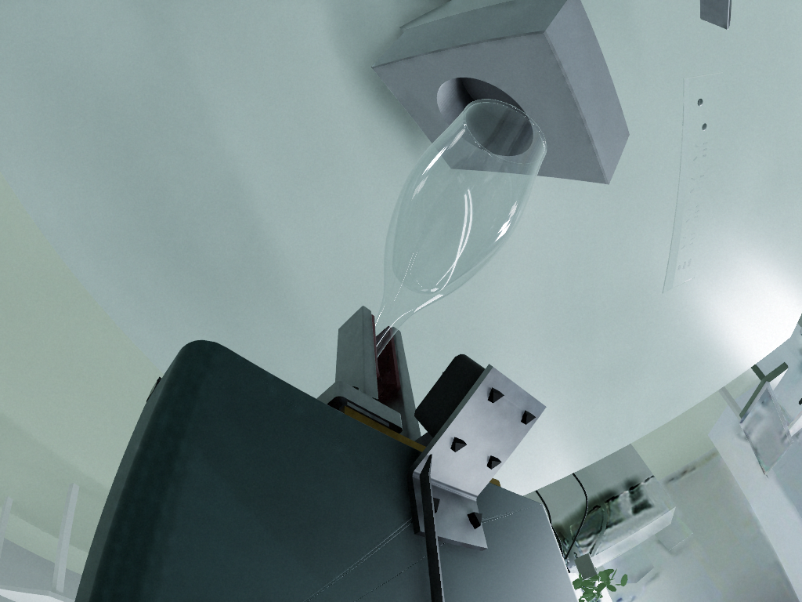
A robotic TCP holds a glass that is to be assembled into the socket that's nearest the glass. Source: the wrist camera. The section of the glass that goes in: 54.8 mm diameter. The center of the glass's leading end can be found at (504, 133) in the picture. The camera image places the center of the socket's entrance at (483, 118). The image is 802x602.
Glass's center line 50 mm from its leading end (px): (460, 203)
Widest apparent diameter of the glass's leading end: 93 px
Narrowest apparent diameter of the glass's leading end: 53 px
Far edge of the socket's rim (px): (469, 142)
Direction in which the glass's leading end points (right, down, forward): [0.52, -0.84, 0.16]
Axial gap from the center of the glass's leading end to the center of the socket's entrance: 6 mm
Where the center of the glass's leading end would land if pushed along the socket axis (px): (509, 125)
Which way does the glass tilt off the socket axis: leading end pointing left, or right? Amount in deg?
0°
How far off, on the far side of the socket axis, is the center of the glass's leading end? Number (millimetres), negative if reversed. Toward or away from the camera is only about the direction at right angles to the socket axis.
-8
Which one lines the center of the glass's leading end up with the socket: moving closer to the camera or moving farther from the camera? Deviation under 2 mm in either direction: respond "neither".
Farther
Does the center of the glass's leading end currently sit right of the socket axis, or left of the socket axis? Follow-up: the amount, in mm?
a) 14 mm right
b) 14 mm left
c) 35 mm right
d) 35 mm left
a
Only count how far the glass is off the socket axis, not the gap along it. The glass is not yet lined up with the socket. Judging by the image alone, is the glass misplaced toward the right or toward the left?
Toward the right
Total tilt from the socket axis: 1°
